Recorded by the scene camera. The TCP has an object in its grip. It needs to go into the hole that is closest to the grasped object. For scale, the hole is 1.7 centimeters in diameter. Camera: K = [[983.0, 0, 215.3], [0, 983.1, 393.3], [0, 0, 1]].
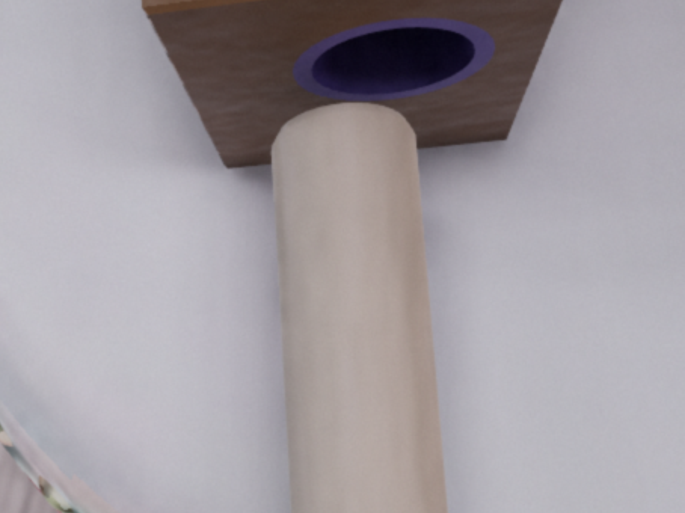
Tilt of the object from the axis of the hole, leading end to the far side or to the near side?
Far side
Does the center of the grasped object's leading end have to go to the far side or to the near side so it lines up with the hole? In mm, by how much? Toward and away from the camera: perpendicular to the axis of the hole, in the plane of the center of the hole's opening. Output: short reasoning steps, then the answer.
Leading end at [341, 129], hole at [392, 63]
Gap along the axis ≈ 5.1 mm
Pushed straight in, it lands at [338, 85]
Its miss has a component of 15.4 px to the far side
Scale that way ≈ 3.54 px/mm
Offset = 15.4 / 3.54 = 4.4 mm
Answer: Near side, 4.4 mm
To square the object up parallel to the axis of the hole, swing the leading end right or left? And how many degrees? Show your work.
Leading end at [341, 129]
30 mm back along its center line: [360, 395]
If it were straight, that would be at [359, 399]
The difference has a component of 2.0 px right
At about 9.49 px/mm, that's 2.0 / 9.49 = 0.2 mm
Its rear end leans asin(0.2 / 30) = 0° that way
Answer: 0°
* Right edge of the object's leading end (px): [411, 121]
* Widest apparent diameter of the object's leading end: 139 px
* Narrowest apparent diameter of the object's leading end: 63 px
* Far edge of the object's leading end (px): [345, 159]
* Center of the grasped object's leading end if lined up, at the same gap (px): [395, 110]
